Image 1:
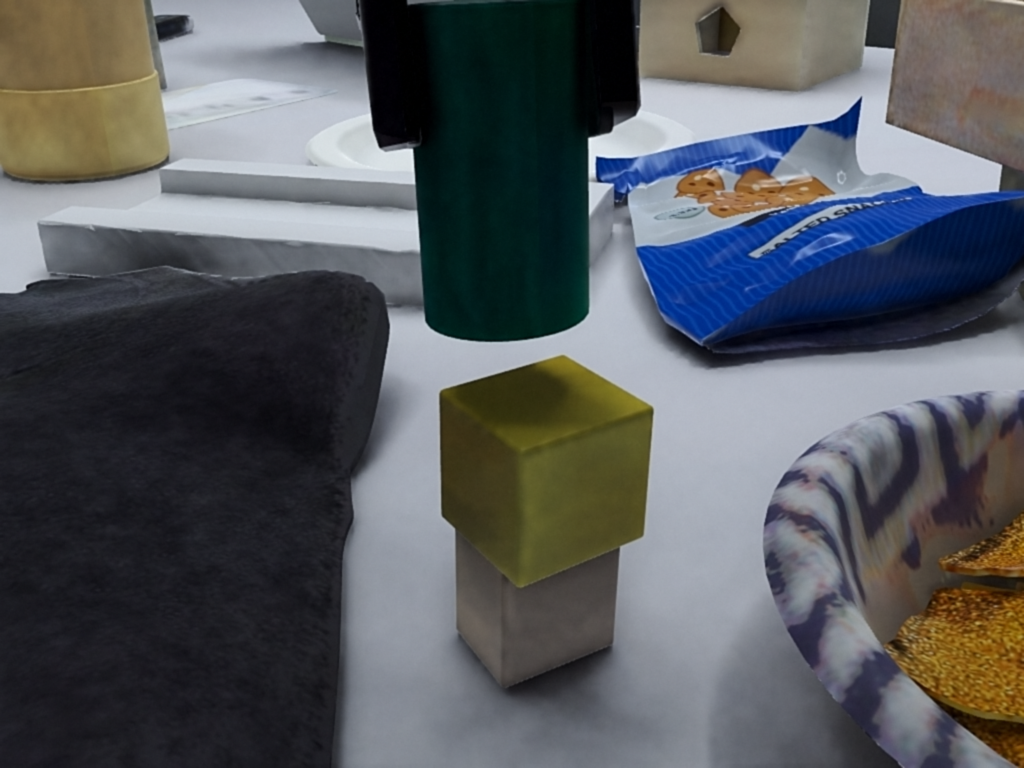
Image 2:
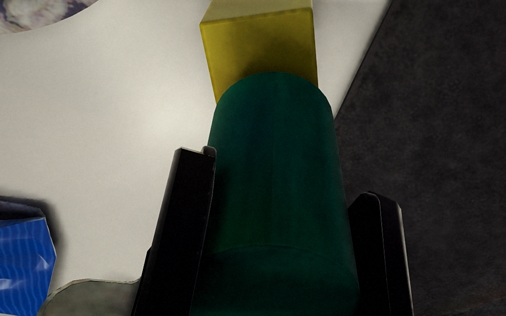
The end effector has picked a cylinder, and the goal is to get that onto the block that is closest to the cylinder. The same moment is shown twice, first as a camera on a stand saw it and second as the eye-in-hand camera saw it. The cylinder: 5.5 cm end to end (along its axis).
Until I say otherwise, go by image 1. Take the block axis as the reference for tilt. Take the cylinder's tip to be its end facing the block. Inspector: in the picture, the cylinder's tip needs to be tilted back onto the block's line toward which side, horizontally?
Left
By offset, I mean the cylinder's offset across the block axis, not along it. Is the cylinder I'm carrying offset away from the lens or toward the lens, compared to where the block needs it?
It's offset away from the lens.
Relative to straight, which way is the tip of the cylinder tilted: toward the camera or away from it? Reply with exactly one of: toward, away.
toward
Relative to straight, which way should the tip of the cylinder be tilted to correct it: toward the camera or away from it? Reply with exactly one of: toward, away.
away
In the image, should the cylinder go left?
No
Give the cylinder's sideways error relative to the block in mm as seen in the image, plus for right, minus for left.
-6.8 mm
